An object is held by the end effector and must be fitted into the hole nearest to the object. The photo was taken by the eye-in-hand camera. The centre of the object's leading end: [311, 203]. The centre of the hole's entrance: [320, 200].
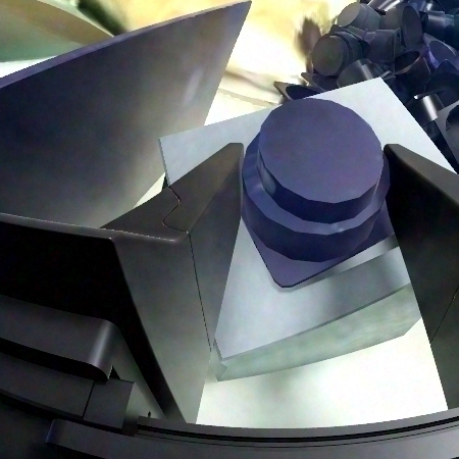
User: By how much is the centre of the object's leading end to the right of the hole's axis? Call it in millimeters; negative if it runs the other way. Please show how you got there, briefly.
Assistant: Leading end at [311, 203], hole at [320, 200]
Gap along the axis ≈ 0.9 mm
Pushed straight in, it lands at [310, 204]
Its miss has a component of 8.8 px to the left
Scale that way ≈ 3.19 px/mm
Offset = 8.8 / 3.19 = 2.8 mm
So: -2.8
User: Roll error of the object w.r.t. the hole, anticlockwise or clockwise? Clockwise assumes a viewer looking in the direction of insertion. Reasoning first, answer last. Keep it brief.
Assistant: Across its leading end, its midline runs from [247, 230] to [367, 176]
Matched to the hole, that would run from [244, 224] to [370, 181]
So it's rolled about 5° anticlockwise
So: Anticlockwise
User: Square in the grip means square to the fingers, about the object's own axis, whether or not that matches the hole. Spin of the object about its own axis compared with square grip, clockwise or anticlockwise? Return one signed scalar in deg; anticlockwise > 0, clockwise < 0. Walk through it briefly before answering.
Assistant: Across its leading end, its midline runs from [247, 230] to [367, 176]
Square in the fingers, that would run from [241, 202] to [378, 201]
So it's rolled about 27° anticlockwise
So: 27
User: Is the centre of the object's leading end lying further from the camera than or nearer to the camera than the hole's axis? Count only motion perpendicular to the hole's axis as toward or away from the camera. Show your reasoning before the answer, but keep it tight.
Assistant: Leading end at [311, 203], hole at [320, 200]
Gap along the axis ≈ 0.9 mm
Pushed straight in, it lands at [310, 204]
Its miss has a component of 5.8 px nearer to the camera
Scale that way ≈ 2.75 px/mm
Offset = 5.8 / 2.75 = 2.1 mm
So: Nearer
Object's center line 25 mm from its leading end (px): [319, 154]
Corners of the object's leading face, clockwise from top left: [220, 176], [333, 132], [405, 227], [280, 292]
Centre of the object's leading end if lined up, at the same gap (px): [320, 198]
